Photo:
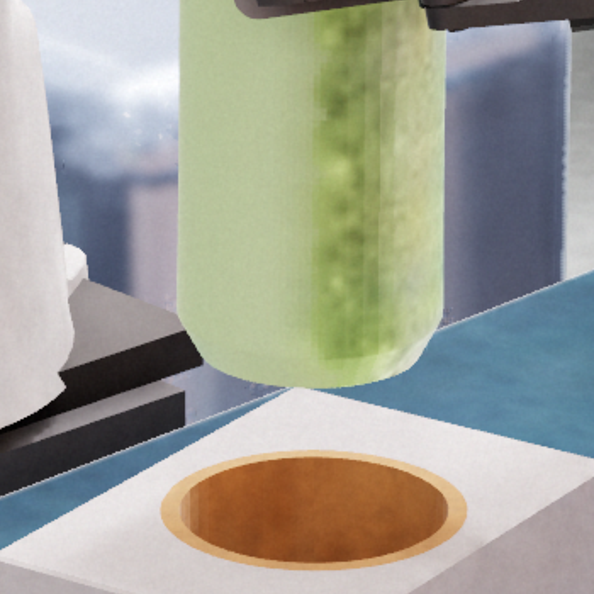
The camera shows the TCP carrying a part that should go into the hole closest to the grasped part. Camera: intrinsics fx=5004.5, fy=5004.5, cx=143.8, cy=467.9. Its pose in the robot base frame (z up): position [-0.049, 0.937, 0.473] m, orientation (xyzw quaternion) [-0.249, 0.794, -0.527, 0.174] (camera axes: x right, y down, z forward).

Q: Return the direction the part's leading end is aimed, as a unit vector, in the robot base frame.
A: [0.01, 0.01, -1.00]
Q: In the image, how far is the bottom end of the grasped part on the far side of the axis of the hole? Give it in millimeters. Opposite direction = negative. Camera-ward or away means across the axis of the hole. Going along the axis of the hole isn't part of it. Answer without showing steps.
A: 8.5
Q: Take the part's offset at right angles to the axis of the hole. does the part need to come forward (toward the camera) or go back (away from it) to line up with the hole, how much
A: forward, 8.5 mm
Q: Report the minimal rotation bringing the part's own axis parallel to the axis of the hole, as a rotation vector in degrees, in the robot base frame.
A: [0, 1, 0]
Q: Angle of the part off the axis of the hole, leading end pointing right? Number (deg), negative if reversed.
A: -1
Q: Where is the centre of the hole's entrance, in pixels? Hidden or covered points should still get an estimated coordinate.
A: [314, 508]
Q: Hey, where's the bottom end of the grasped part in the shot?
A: [309, 349]
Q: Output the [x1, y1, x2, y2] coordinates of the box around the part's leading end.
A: [196, 309, 422, 391]
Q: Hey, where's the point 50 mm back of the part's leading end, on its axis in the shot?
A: [312, 129]
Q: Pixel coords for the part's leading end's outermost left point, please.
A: [195, 348]
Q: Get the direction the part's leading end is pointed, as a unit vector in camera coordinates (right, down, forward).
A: [0.00, 0.92, 0.38]
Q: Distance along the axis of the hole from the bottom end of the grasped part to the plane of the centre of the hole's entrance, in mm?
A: 33.7 mm
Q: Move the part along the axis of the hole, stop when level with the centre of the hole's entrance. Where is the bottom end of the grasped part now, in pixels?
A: [309, 493]
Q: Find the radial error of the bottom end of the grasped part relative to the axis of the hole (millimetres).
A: 8.6 mm
